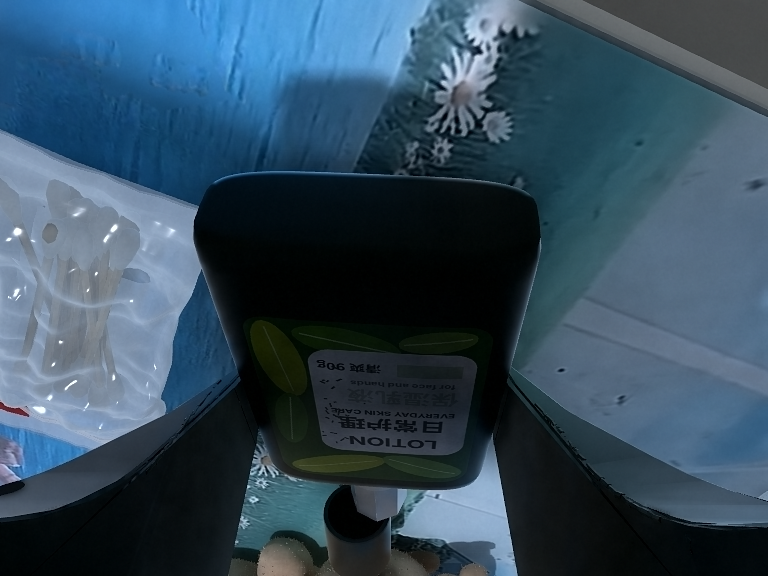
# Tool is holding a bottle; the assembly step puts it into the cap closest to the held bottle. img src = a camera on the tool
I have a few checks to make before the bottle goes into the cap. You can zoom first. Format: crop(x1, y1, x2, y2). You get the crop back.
crop(260, 326, 510, 576)
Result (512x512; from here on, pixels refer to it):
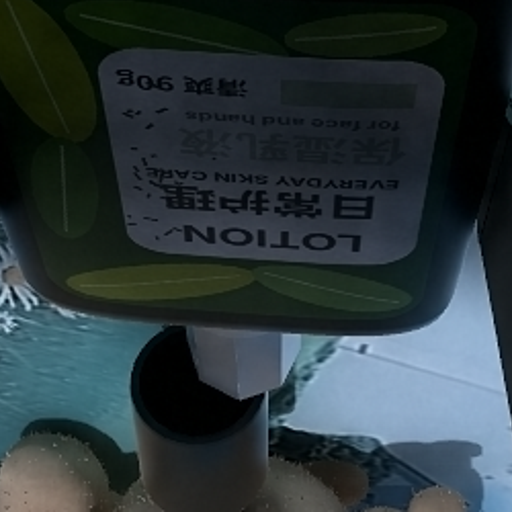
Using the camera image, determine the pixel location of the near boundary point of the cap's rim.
(200, 435)
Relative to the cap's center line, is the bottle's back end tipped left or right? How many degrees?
left, 1°
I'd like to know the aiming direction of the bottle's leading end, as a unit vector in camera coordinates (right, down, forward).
[0.01, 0.66, 0.75]
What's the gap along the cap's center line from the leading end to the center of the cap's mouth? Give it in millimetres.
9.4 mm
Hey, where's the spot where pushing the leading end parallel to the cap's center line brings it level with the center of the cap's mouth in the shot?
(244, 378)
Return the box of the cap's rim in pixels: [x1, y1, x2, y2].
[139, 326, 258, 435]
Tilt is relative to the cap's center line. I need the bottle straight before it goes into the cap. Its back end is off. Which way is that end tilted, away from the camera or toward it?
Toward the camera.
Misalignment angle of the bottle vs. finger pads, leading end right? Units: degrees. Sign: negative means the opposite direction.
0
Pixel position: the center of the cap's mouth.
(198, 379)
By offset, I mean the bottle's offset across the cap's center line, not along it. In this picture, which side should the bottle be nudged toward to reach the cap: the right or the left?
It should be nudged toward the left.
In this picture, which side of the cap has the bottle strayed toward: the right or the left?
It has strayed toward the right.
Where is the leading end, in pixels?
(243, 343)
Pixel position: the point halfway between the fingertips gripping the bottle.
(230, 65)
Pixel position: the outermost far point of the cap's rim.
(196, 326)
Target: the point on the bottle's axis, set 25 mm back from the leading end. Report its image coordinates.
(240, 267)
